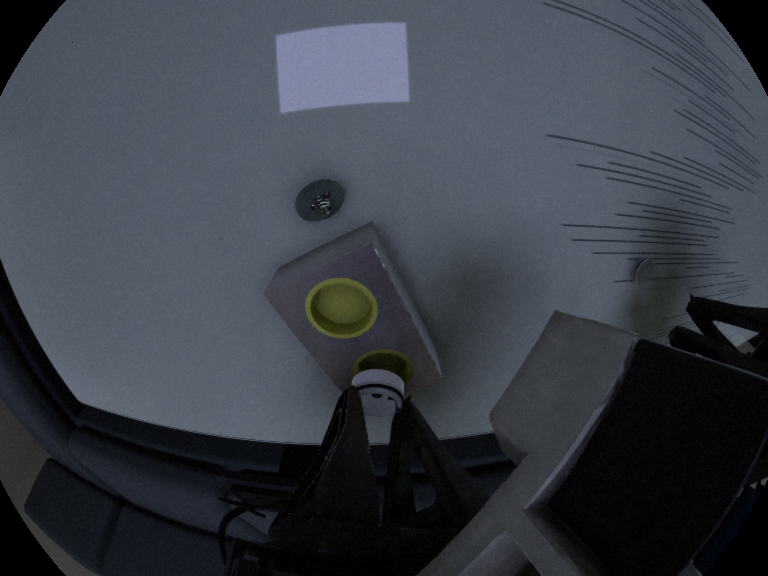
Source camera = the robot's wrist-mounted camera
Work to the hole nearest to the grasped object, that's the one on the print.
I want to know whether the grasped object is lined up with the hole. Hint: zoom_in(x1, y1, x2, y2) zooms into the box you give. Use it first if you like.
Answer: zoom_in(310, 320, 430, 440)
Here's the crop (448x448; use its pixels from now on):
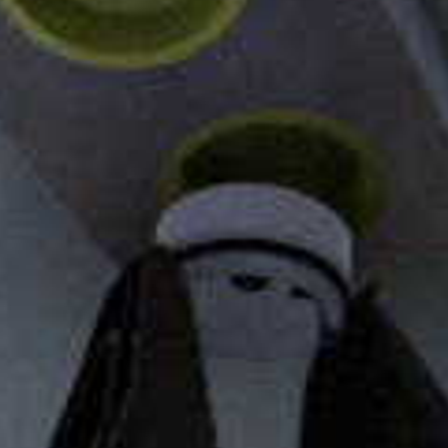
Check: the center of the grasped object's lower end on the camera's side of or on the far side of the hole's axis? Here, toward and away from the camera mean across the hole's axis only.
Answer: far side
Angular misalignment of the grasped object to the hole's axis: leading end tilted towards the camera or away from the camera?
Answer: towards
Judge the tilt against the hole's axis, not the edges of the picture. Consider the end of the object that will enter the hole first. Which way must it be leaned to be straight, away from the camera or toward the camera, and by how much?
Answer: Away from the camera, 7°
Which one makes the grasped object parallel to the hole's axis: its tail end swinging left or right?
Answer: right
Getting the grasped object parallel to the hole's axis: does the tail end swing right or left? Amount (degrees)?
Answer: right, 4°
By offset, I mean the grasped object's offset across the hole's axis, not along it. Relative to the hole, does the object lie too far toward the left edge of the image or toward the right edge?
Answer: It lies too far toward the left edge.
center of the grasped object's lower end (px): [253, 239]
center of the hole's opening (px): [272, 194]
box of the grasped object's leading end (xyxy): [156, 181, 349, 290]
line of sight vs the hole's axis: 46°
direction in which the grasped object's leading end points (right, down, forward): [0.04, -0.59, 0.80]
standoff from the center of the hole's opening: 5.0 mm
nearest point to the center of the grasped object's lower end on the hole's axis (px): [273, 220]
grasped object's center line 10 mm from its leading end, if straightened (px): [254, 294]
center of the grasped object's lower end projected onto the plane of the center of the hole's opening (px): [252, 213]
